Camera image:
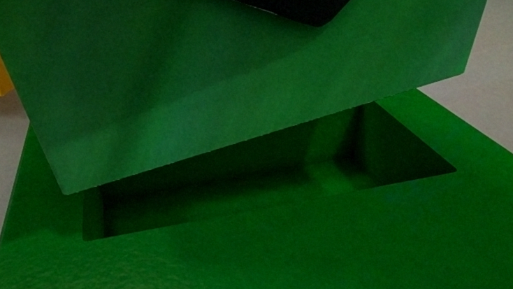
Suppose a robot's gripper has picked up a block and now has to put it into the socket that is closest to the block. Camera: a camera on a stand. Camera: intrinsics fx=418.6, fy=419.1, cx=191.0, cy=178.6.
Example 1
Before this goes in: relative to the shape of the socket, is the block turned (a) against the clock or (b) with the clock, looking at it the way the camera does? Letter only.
a

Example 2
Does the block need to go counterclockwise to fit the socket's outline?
No

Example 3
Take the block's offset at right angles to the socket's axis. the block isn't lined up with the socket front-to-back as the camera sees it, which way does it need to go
back, away from the camera

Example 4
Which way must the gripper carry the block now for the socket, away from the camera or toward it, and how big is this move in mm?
Away from the camera, 1.3 mm.

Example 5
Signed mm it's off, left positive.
2.0 mm

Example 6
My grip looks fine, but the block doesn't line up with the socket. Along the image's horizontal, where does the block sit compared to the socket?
To the left of it.

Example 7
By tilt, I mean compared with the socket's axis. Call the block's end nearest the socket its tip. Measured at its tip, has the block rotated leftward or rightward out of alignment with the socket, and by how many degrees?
Rightward, 2°

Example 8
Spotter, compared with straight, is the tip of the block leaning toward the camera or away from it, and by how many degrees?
Away from the camera, 4°

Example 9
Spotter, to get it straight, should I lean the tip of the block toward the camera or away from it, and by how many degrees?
Toward the camera, 4°

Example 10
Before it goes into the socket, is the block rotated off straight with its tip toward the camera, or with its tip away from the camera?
It's rotated with its tip away from the camera.
